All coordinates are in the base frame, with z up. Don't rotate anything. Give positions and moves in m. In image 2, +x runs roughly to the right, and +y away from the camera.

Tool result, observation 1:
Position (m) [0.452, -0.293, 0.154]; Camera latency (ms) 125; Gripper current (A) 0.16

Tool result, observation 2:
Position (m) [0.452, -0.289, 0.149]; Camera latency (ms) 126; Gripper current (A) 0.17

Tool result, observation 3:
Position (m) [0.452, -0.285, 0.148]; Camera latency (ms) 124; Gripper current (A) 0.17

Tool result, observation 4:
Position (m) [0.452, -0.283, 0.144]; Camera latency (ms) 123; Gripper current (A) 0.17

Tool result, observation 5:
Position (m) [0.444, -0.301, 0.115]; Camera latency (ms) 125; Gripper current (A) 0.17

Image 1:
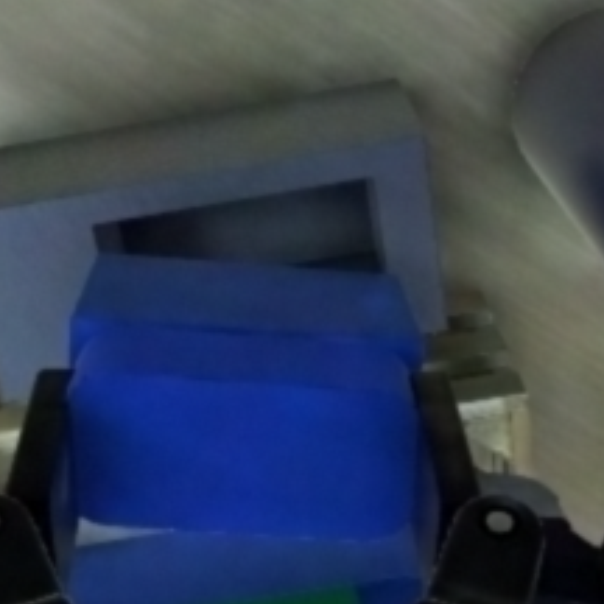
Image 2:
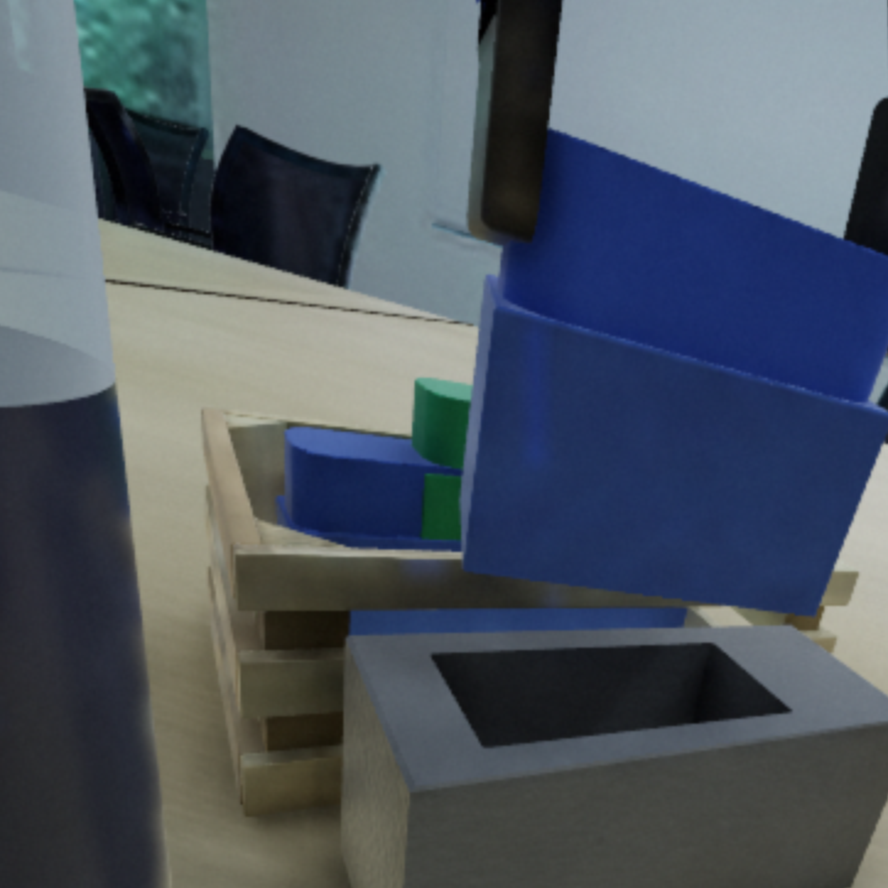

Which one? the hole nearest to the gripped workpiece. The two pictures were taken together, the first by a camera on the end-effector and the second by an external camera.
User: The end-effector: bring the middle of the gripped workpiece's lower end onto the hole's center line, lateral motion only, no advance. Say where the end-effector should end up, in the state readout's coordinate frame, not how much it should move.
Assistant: [0.445, -0.306, 0.115]
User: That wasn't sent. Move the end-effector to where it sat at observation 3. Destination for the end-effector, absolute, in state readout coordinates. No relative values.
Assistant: [0.452, -0.285, 0.148]
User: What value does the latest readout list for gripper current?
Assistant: 0.17 A
